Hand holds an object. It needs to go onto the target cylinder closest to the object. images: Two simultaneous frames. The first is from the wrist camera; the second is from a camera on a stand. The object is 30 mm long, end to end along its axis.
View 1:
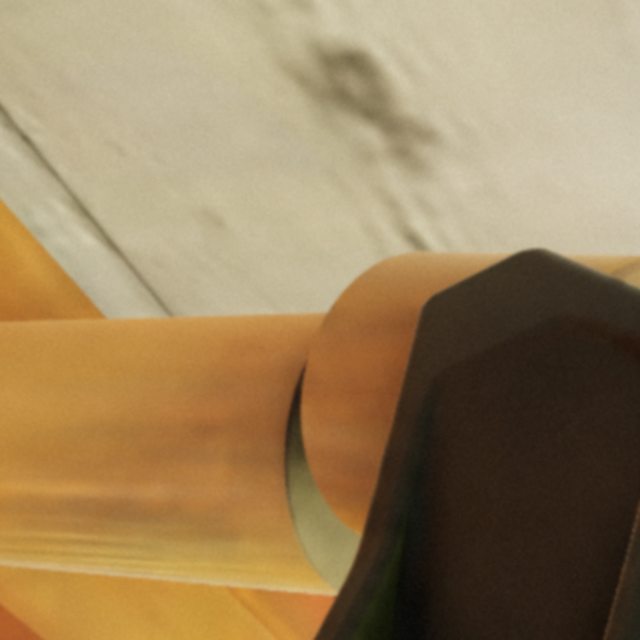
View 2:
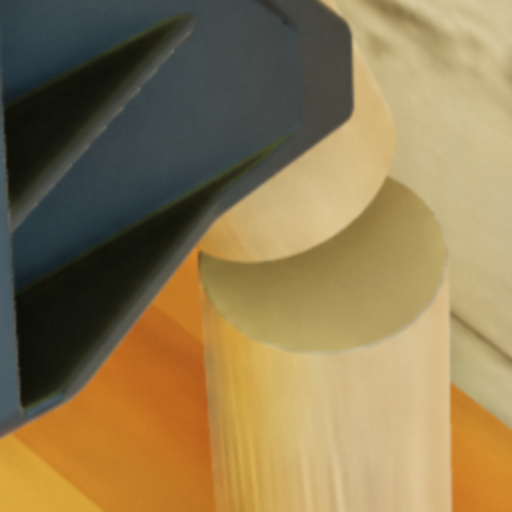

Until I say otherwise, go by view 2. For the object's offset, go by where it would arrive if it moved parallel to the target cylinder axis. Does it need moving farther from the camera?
No.
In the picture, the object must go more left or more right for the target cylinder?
More right
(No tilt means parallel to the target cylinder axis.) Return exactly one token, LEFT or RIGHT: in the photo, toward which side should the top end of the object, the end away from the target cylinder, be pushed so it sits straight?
RIGHT
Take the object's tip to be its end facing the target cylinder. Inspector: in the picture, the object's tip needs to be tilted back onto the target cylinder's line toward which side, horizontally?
Left
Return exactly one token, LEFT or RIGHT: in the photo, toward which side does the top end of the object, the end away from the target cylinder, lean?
LEFT
